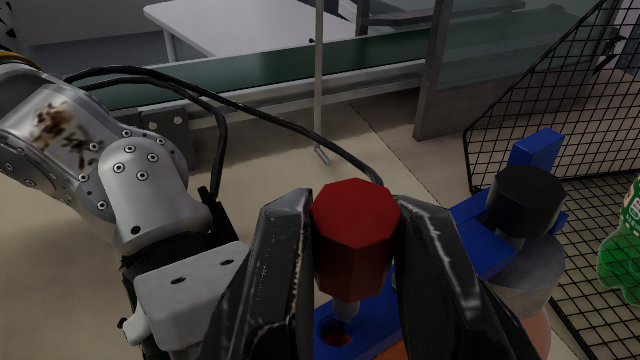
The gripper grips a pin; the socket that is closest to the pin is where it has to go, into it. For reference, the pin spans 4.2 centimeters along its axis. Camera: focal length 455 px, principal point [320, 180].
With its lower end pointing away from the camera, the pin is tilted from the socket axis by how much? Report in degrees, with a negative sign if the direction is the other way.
7
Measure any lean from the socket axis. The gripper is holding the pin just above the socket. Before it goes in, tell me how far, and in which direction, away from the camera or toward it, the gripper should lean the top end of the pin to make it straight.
7 degrees, away from the camera
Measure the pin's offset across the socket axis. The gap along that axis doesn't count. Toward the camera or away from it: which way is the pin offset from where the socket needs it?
Away
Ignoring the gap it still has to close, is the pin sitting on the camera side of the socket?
No
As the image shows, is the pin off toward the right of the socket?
Yes
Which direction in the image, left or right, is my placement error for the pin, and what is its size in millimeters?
Right, 1.8 mm
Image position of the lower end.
[344, 314]
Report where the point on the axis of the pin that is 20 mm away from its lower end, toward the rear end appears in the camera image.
[349, 271]
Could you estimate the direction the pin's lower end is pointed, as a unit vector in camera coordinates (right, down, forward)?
[-0.01, 0.70, 0.72]
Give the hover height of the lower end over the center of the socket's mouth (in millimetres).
4.6
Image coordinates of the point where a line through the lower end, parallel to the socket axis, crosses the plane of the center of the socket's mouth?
[343, 324]
